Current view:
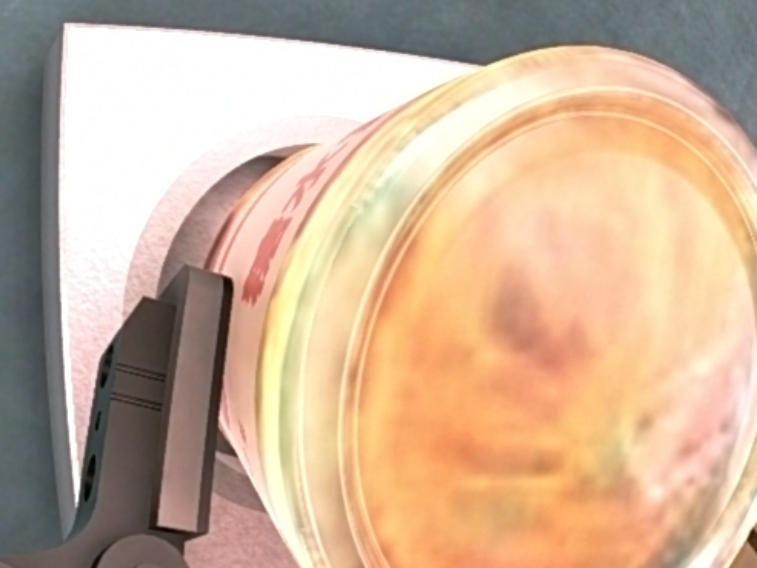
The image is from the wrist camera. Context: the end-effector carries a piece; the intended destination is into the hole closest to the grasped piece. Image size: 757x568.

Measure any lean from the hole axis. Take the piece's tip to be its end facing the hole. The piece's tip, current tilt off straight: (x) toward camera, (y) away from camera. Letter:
y

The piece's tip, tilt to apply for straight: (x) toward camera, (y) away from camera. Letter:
x

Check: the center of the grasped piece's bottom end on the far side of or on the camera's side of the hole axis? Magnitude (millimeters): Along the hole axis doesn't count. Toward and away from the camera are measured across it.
7.4 mm to the camera's side

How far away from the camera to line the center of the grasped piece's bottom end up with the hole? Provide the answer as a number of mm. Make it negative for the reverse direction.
7.4

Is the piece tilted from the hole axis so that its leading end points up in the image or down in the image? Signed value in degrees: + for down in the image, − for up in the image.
-3

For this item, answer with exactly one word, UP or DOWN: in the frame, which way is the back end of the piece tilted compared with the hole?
DOWN

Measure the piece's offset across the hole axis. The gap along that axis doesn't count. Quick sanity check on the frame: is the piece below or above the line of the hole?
Above

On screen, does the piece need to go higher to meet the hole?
No

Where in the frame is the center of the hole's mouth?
(324, 318)

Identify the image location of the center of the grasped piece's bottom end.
(375, 323)

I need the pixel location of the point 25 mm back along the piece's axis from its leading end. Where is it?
(440, 344)

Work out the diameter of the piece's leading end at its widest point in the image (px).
369

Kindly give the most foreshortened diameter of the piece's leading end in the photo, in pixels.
327

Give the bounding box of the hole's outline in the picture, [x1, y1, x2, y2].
[154, 143, 465, 486]

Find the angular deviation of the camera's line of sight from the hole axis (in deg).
27

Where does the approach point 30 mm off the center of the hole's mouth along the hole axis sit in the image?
(388, 329)

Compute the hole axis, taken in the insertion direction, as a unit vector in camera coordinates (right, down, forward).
[-0.53, -0.10, 0.84]

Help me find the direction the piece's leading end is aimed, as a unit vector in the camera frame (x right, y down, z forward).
[-0.48, -0.15, 0.87]

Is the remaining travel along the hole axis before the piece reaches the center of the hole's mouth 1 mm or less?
no

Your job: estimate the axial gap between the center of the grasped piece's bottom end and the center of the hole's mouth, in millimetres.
36.8

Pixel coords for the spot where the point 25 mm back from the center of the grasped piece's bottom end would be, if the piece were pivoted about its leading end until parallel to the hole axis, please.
(448, 336)

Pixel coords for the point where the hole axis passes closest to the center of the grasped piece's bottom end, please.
(405, 332)

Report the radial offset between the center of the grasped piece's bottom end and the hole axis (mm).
7.5
